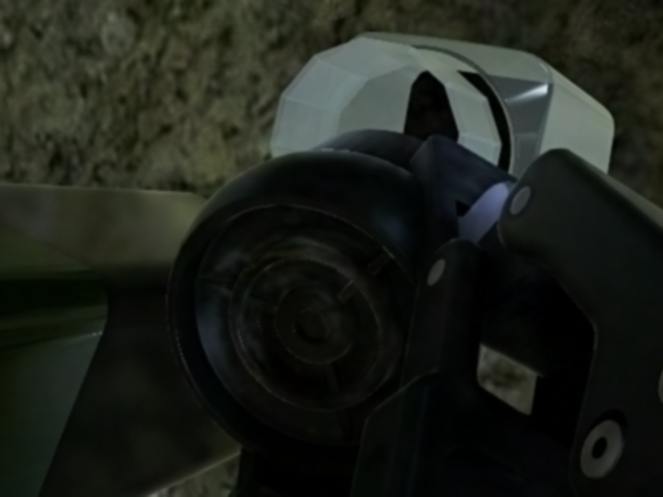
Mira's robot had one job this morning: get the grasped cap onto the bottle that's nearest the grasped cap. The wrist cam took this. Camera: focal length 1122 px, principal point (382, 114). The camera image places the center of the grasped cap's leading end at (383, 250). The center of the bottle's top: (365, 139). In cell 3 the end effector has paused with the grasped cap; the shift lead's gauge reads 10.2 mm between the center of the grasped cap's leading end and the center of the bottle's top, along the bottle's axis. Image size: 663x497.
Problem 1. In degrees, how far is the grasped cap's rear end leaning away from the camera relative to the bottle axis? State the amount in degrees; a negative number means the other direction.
1
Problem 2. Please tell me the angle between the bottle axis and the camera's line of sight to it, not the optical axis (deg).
20°
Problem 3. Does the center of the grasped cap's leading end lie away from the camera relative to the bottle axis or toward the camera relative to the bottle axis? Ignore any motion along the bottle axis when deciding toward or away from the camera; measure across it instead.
toward
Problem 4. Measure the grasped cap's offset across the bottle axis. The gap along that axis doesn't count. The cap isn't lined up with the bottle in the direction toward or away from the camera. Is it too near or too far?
Too near
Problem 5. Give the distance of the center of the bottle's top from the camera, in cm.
22.4 cm
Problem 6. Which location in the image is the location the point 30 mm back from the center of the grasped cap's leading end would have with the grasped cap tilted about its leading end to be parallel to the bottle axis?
(325, 254)
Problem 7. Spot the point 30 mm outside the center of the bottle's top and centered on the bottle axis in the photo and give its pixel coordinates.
(309, 127)
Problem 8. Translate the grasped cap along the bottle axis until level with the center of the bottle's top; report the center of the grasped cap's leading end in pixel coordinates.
(400, 249)
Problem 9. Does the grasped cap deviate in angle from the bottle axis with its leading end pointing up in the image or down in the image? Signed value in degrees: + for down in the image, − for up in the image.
-20
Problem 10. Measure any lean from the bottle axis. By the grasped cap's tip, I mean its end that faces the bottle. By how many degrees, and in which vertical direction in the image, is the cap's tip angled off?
20° up
